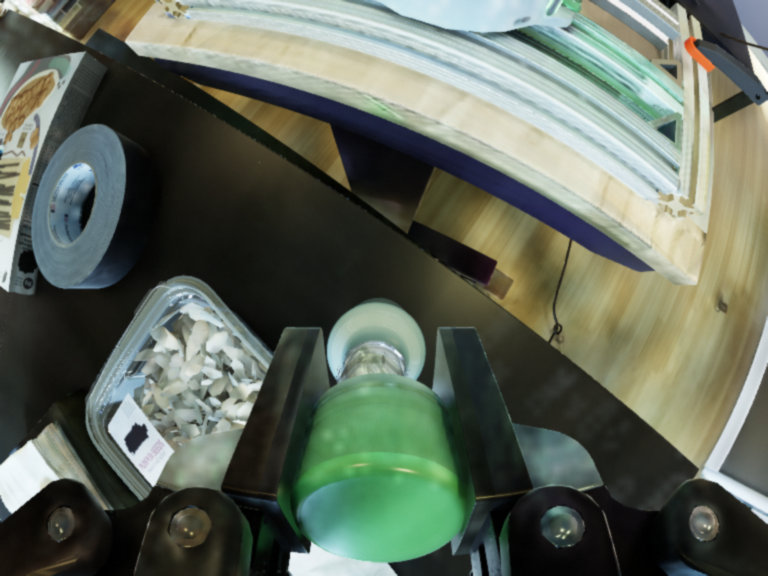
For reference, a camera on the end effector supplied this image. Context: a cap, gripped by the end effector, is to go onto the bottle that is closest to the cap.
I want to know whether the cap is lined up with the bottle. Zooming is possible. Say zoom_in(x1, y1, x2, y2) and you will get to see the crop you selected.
zoom_in(220, 236, 560, 576)
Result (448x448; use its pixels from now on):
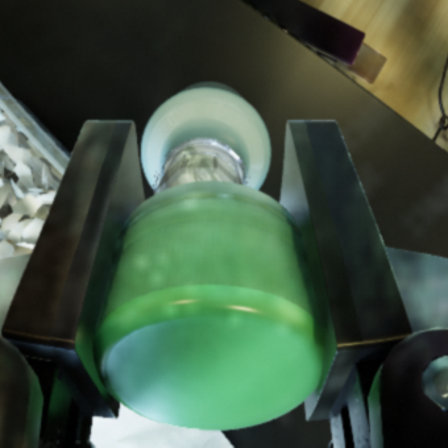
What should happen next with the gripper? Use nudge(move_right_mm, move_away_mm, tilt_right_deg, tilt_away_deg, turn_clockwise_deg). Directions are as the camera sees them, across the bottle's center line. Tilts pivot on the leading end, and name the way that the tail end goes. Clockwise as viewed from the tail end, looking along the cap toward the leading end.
nudge(-2.4, 4.9, -1, -15, 0)
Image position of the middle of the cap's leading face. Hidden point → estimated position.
(211, 259)
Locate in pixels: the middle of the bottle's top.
(199, 210)
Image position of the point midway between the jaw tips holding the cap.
(211, 172)
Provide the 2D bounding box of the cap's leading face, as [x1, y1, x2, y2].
[118, 179, 305, 322]
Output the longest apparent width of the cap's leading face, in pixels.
187 px
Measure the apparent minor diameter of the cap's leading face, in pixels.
143 px
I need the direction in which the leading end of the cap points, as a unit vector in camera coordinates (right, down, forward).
[0.00, -0.25, 0.97]
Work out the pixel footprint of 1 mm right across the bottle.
4.6
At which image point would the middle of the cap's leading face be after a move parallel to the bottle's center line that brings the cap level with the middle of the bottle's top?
(212, 189)
